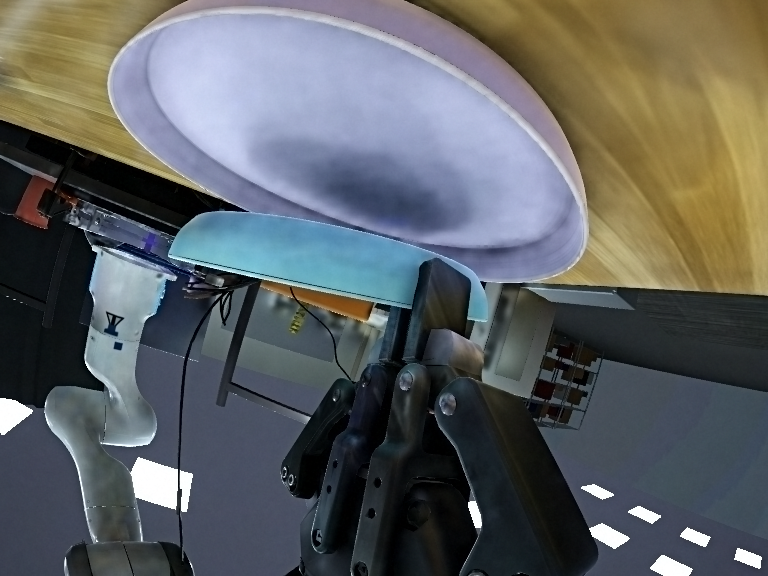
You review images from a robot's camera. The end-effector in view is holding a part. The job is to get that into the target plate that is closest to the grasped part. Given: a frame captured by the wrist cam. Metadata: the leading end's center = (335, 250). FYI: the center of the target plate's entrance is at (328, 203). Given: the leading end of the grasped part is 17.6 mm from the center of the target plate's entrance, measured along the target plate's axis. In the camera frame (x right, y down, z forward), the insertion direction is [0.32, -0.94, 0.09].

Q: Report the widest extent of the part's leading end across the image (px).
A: 288 px
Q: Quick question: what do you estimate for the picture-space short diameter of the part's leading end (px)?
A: 37 px
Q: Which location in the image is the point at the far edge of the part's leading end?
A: (328, 259)
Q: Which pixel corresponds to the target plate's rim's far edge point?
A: (320, 240)
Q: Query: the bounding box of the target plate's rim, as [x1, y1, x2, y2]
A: [112, 18, 583, 281]
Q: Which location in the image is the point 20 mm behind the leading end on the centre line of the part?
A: (328, 283)
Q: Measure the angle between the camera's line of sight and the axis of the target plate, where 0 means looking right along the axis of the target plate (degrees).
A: 74.2 degrees
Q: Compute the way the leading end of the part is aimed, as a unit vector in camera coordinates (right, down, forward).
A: [0.20, -0.98, 0.03]
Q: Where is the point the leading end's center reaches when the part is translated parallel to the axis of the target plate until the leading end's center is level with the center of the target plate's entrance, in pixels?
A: (345, 222)
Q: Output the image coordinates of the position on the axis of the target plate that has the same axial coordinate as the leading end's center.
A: (316, 234)
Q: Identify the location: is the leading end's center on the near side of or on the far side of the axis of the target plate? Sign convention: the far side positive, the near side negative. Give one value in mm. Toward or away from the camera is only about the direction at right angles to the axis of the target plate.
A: 28
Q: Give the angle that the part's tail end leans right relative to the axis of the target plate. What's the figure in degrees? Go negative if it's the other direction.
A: 7.8
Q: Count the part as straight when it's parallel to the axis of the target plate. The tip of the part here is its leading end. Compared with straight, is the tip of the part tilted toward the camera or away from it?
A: The tip is tilted 2.2° toward the camera.
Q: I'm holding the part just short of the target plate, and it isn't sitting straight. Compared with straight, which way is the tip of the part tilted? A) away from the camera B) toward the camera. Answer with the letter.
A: B
